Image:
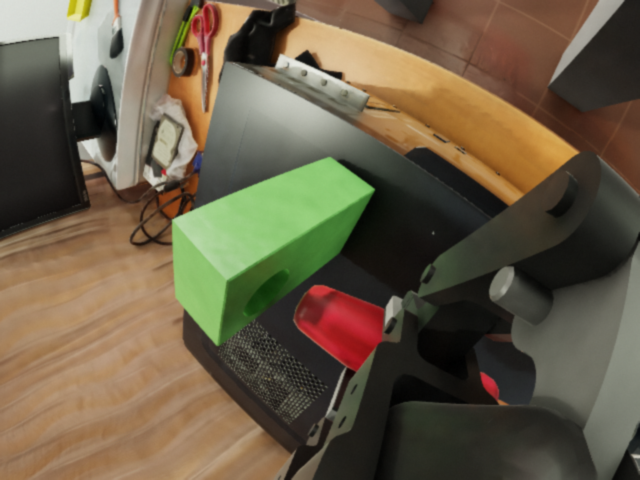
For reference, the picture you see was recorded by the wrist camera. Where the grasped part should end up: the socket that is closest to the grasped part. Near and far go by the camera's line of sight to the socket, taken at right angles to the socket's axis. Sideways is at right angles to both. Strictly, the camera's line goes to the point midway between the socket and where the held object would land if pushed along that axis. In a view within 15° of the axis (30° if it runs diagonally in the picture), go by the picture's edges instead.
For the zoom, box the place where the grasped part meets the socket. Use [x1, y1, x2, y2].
[200, 190, 410, 400]
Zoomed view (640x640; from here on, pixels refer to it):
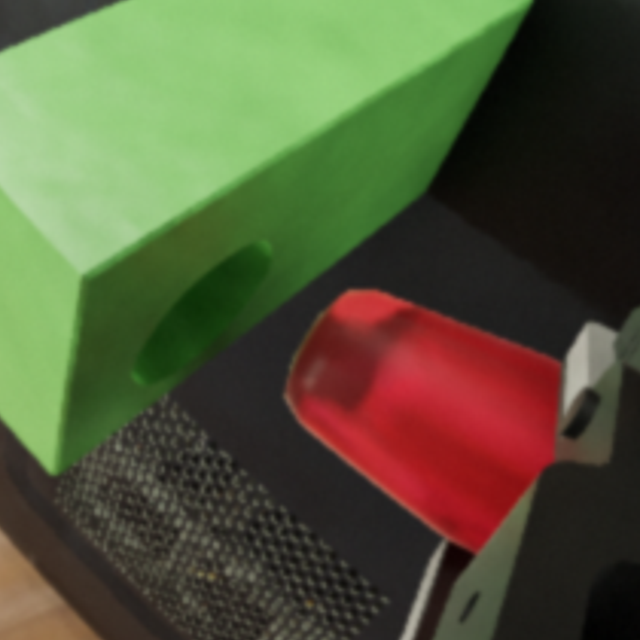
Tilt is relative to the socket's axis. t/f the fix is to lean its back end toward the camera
true
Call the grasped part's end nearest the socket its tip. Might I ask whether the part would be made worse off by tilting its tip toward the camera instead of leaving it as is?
Yes
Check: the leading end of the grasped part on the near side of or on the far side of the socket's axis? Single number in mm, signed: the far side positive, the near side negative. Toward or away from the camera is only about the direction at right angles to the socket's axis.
-4.4
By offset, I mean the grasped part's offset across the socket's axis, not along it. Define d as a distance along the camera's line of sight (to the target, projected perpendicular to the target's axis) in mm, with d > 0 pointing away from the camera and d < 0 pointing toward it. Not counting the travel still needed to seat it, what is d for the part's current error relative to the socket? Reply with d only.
-4.4
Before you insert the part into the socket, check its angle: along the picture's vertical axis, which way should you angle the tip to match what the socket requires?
Up
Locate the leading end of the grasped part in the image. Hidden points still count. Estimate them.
[307, 338]
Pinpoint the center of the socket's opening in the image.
[204, 315]
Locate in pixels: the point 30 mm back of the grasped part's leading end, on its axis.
[496, 448]
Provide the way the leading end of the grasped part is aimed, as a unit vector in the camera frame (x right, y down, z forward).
[-0.86, -0.49, 0.13]
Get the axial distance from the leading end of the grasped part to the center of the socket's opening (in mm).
14.1 mm
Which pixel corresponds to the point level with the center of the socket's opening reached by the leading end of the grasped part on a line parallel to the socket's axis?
[234, 271]
